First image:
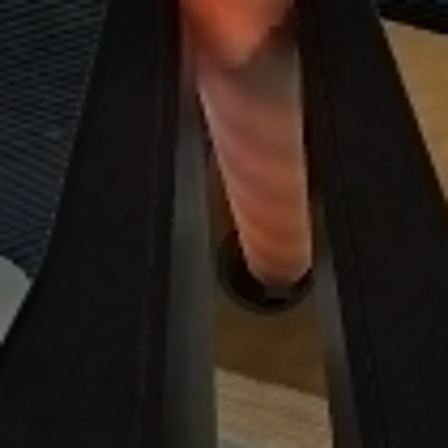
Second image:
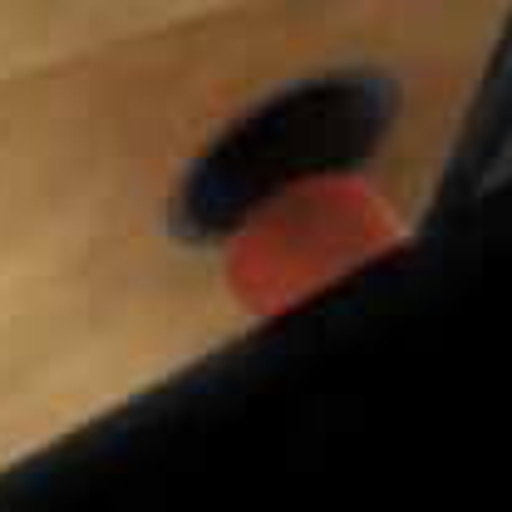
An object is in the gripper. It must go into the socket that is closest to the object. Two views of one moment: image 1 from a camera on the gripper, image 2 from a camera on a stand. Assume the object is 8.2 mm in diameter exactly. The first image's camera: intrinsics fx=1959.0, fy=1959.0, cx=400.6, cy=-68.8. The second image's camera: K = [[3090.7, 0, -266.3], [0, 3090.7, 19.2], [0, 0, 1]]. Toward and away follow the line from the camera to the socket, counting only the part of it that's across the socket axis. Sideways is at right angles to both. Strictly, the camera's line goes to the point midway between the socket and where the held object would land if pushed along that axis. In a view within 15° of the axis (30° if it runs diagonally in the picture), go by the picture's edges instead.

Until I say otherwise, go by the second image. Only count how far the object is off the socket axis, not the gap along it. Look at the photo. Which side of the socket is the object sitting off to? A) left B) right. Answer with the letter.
A
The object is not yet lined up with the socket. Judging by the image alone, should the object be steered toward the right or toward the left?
Toward the right
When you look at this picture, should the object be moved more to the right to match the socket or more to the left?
right
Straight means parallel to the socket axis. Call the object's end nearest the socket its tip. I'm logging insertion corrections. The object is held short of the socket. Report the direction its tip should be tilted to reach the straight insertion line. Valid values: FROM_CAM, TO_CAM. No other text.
TO_CAM
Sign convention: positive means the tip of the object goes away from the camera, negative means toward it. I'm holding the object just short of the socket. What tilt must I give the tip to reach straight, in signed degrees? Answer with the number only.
-7.6
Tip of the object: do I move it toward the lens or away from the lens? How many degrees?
Toward the lens, 7.6°
